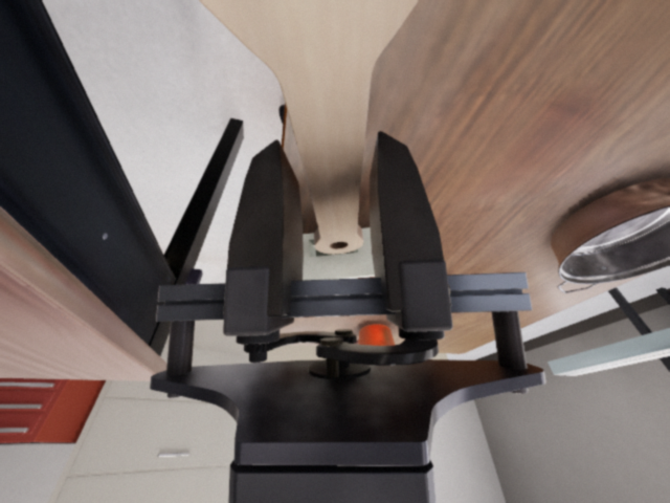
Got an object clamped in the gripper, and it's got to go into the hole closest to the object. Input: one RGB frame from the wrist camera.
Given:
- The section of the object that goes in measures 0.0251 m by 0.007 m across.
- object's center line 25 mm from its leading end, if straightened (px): [338, 241]
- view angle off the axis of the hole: 8°
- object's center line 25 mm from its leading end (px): [337, 228]

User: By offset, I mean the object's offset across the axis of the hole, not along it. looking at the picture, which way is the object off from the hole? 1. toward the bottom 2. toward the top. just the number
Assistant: 1

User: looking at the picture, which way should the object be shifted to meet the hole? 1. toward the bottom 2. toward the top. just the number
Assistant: 2

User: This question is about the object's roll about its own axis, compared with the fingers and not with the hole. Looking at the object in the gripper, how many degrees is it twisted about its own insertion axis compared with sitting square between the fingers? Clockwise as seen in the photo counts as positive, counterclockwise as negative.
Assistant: -4°

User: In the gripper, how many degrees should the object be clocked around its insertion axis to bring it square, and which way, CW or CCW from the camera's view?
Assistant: 4° CW
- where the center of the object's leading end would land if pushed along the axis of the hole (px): [339, 249]
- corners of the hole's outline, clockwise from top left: [308, 239], [356, 235], [358, 252], [309, 257]
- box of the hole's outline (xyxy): [308, 235, 358, 257]
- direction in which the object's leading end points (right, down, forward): [0.05, 0.34, 0.94]
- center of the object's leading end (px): [339, 248]

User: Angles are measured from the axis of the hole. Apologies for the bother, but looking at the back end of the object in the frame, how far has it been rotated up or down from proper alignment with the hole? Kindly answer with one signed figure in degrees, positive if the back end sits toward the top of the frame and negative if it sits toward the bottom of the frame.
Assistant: +13°

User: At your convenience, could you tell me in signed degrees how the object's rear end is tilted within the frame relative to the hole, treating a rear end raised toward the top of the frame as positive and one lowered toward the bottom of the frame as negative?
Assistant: +13°
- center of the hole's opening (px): [333, 246]
